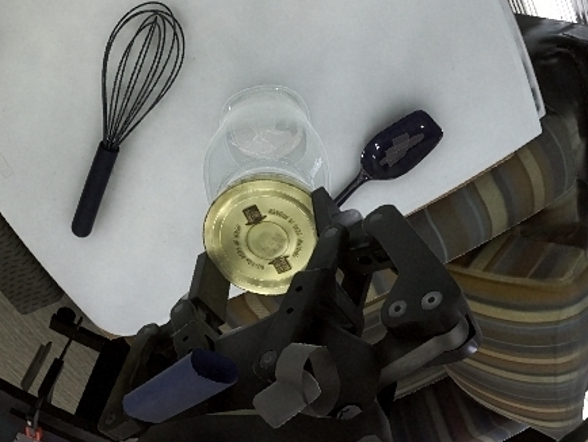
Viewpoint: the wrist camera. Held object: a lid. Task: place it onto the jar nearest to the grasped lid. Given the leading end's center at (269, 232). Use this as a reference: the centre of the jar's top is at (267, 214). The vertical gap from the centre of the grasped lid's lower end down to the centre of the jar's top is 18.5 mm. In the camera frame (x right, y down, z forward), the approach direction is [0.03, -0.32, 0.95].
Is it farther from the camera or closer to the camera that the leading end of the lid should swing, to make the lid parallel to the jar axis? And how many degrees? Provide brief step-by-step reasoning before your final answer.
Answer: Leading end at (269, 232)
10 mm back along its center line: (266, 240)
If it were straight, that would be at (269, 242)
The difference has a component of 1.7 px closer to the camera
At about 1.68 px/mm, that's 1.7 / 1.68 = 1.0 mm
Its rear end leans asin(1.0 / 10) = 6° that way, so its leading end points farther from the camera
Final answer: 6° closer
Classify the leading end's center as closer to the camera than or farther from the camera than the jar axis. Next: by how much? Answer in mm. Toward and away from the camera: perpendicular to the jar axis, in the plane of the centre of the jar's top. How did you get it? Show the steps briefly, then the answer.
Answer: Leading end at (269, 232), jar at (267, 214)
Gap along the axis ≈ 18.5 mm
Pushed straight on, it lands at (268, 214)
Its miss has a component of 0.2 px farther from the camera
Scale that way ≈ 1.56 px/mm
Offset = 0.2 / 1.56 = 0.1 mm
Final answer: 0.1 mm farther
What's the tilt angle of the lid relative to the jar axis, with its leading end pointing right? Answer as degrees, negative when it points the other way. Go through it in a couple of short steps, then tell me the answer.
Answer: Leading end at (269, 232)
10 mm back along its center line: (266, 240)
If it were straight, that would be at (269, 242)
The difference has a component of 2.4 px left
At about 2.02 px/mm, that's 2.4 / 2.02 = 1.2 mm
Its rear end leans asin(1.2 / 10) = 7° that way, so its leading end points right
Final answer: 7
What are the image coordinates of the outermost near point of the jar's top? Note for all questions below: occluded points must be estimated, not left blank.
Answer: (266, 165)
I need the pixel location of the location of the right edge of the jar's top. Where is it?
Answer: (321, 213)
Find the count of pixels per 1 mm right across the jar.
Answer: 1.8
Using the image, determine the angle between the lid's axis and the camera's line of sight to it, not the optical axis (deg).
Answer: 27
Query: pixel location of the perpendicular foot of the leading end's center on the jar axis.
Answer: (267, 231)
